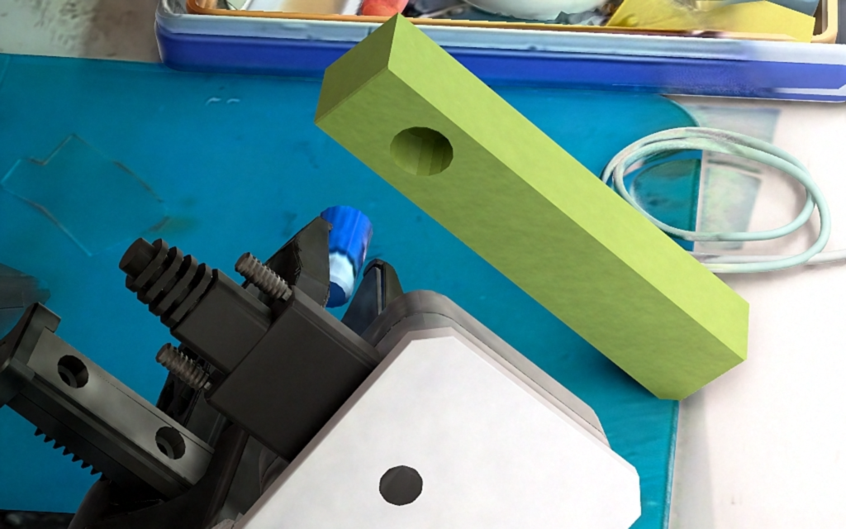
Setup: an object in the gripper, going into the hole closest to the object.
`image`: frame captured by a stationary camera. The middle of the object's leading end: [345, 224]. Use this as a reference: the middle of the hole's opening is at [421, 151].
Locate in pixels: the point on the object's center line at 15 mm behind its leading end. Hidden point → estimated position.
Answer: [330, 278]
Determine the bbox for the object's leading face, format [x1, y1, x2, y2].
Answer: [317, 203, 373, 245]
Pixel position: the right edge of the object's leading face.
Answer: [373, 230]
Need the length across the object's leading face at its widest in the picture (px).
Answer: 56 px
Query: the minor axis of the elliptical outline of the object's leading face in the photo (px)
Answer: 40 px
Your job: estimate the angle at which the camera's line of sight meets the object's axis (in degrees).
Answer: 45°
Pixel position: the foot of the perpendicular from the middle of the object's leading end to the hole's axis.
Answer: [410, 215]
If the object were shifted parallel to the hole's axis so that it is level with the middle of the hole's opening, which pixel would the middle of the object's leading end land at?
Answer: [358, 161]
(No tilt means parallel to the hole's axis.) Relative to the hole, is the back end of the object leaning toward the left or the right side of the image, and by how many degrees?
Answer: Toward the left side, 3 degrees
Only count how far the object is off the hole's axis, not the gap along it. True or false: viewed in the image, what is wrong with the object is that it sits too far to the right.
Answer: False
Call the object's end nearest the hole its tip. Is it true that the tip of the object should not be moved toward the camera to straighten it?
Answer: Yes
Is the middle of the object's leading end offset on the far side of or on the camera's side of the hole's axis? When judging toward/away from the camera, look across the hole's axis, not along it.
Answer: Far side
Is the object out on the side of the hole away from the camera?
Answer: Yes
